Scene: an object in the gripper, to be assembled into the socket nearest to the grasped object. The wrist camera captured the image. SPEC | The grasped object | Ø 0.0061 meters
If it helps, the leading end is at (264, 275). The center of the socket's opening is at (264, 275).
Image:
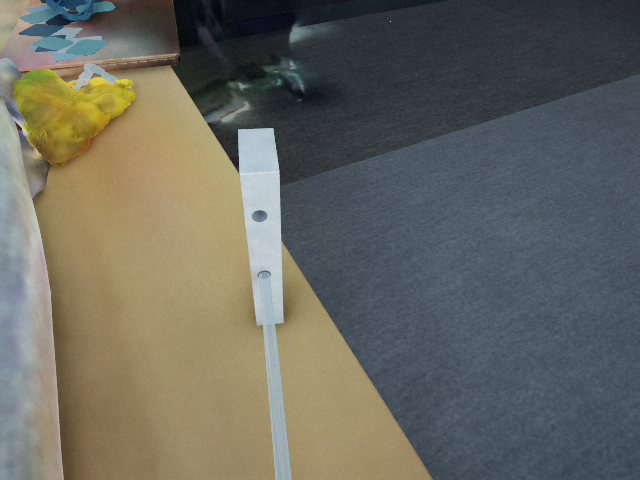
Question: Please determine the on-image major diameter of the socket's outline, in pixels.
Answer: 14
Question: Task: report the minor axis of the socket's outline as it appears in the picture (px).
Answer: 9
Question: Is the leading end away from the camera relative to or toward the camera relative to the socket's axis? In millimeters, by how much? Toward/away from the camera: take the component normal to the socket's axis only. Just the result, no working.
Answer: 4 mm toward
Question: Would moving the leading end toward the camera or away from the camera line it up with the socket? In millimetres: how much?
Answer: 4 mm away
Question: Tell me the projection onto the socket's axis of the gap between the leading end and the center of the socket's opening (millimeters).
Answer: 4
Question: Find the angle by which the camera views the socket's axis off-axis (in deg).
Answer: 51
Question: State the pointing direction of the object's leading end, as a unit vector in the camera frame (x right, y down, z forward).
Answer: [-0.16, -0.70, 0.69]
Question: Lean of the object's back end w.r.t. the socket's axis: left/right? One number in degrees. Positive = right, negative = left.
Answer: 1
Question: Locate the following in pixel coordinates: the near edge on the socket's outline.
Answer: (263, 270)
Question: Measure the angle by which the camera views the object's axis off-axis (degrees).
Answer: 50
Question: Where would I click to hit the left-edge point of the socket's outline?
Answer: (256, 275)
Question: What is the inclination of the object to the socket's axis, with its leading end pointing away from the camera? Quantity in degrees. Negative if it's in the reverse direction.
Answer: 1
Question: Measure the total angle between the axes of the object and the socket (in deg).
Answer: 1
